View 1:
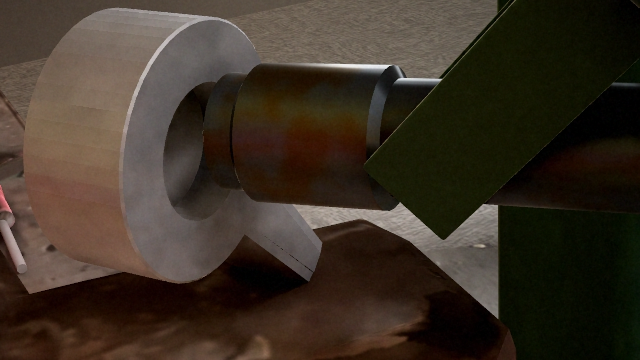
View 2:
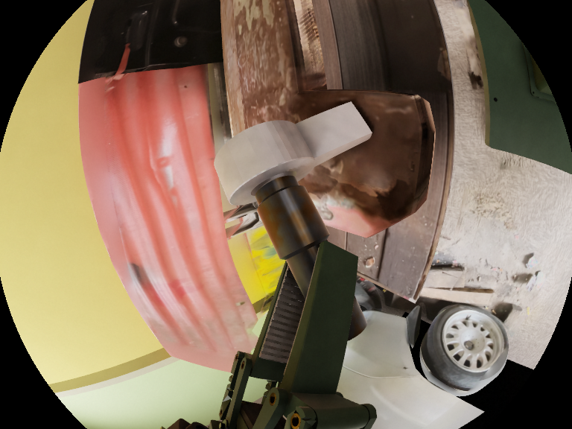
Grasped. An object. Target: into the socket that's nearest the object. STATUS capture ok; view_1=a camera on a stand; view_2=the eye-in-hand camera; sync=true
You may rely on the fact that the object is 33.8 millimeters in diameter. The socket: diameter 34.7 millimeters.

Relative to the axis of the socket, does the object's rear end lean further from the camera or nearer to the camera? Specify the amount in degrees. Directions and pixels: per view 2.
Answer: 7° nearer

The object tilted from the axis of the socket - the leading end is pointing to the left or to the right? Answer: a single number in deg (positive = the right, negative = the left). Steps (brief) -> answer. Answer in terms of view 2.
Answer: Leading end at (274, 185)
50 mm back along its center line: (309, 255)
If it were straight, that would be at (308, 255)
The difference has a component of 1.2 px to the right
At about 1.61 px/mm, that's 1.2 / 1.61 = 0.7 mm
Its rear end leans asin(0.7 / 50) = 1° that way, so its leading end points to the left
Answer: -1

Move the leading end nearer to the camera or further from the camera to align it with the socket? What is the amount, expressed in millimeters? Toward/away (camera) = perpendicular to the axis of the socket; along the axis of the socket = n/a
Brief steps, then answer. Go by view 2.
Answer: View 2: leading end at (274, 185), socket at (273, 183)
View 1: leading end at (224, 130), socket at (204, 151)
Let g be the gap along the axis, d the offset away from view 2's camera, and s the offset to the right in view 2
s ≈ -0.3 mm
In view 2 it looks 1.1 mm out along the axis: 0.97 g + 0.25 d = 1.1
In view 1 it looks -5.9 mm across the axis (down is positive): 0.88 d + 0.48 s = -5.9
Solving: g = 2.8 mm, d = -6.5 mm
Answer: 6.5 mm further
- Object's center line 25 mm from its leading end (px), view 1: (317, 135)
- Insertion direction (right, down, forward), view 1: [-0.88, -0.15, 0.45]
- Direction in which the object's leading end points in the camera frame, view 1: [-0.92, -0.06, 0.39]
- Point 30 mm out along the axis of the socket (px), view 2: (293, 223)
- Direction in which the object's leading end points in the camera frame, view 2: [-0.44, -0.88, 0.21]
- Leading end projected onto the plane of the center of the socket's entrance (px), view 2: (272, 181)
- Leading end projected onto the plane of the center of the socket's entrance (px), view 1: (214, 129)
